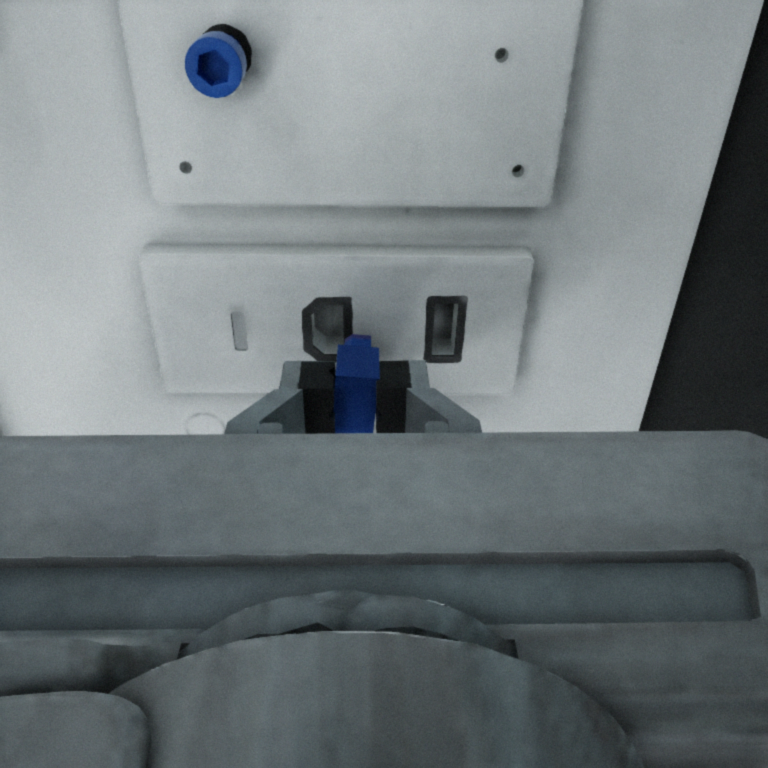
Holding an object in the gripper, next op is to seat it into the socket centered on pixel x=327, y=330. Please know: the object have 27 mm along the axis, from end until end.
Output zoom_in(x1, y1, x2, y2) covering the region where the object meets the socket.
zoom_in(270, 260, 440, 430)
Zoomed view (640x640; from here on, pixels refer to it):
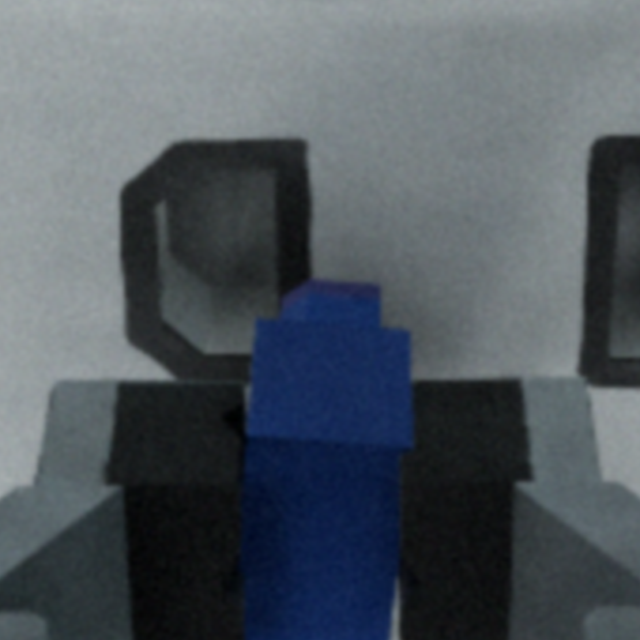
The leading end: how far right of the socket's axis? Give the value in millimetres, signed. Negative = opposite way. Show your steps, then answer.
Leading end at (323, 368), socket at (217, 266)
Gap along the axis ≈ 6.1 mm
Pushed straight in, it lands at (324, 328)
Its miss has a component of 109.6 px right
Scale that way ≈ 11.93 px/mm
Offset = 109.6 / 11.93 = 9.2 mm
Answer: 9.2
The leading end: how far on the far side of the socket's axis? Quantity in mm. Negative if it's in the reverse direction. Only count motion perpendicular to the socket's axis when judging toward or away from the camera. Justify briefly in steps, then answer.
Leading end at (323, 368), socket at (217, 266)
Gap along the axis ≈ 6.1 mm
Pushed straight in, it lands at (324, 328)
Its miss has a component of 56.0 px farther from the camera
Scale that way ≈ 10.13 px/mm
Offset = 56.0 / 10.13 = 5.5 mm
Answer: 5.5
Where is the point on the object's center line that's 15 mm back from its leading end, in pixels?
(321, 470)
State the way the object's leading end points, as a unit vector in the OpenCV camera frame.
[-0.02, -0.56, 0.83]
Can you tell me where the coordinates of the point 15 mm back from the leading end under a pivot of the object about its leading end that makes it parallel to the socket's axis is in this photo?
(322, 473)
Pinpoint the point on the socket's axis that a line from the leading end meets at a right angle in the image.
(214, 305)
